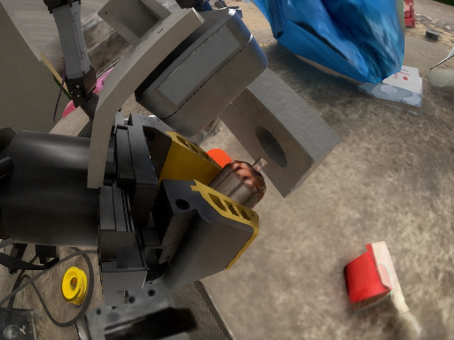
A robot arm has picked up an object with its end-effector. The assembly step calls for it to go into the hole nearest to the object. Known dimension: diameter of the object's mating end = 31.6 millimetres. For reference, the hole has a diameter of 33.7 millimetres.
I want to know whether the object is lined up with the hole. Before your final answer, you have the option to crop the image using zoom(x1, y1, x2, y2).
zoom(210, 100, 320, 210)
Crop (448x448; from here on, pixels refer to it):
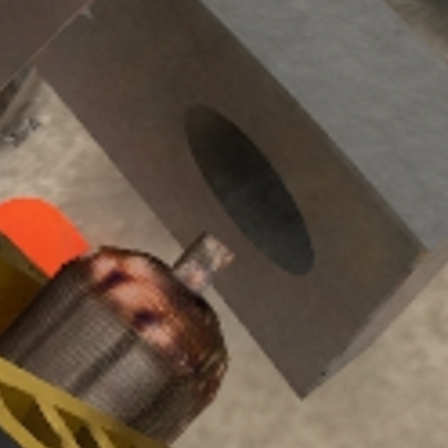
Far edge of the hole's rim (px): (223, 208)

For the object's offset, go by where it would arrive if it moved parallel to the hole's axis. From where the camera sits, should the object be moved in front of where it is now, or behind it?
in front

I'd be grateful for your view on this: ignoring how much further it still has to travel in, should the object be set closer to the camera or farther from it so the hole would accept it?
closer
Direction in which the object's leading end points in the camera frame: [0.66, -0.73, -0.19]
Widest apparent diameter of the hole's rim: 207 px
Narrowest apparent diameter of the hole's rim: 64 px
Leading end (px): (220, 242)
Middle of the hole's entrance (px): (246, 191)
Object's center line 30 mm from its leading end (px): (100, 370)

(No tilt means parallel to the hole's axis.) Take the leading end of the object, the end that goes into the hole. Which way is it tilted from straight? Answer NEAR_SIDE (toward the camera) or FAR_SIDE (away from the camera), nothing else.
NEAR_SIDE

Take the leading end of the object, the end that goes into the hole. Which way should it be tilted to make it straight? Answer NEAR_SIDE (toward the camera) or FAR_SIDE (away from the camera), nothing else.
FAR_SIDE
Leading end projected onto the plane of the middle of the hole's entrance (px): (253, 218)
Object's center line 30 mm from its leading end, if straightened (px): (73, 346)
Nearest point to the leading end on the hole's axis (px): (211, 215)

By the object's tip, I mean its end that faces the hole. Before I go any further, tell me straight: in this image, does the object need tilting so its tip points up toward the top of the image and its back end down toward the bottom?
No

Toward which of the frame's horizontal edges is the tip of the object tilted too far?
Toward the top edge
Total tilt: 20.1°
